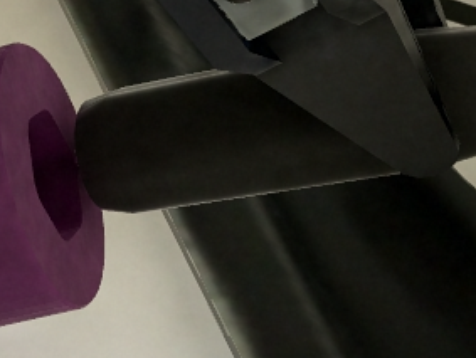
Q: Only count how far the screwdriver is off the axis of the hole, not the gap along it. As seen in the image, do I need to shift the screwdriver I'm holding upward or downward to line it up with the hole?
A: downward
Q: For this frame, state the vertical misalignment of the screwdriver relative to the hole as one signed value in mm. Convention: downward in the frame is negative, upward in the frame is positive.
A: +1.3 mm
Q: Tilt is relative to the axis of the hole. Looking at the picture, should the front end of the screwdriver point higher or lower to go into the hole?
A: lower
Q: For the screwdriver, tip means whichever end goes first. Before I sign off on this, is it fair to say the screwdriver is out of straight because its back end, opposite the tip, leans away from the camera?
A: No
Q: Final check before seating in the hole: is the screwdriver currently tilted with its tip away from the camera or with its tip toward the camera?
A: It is tilted with its tip 7° away from the camera.
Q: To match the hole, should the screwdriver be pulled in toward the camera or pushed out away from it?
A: Pulled in
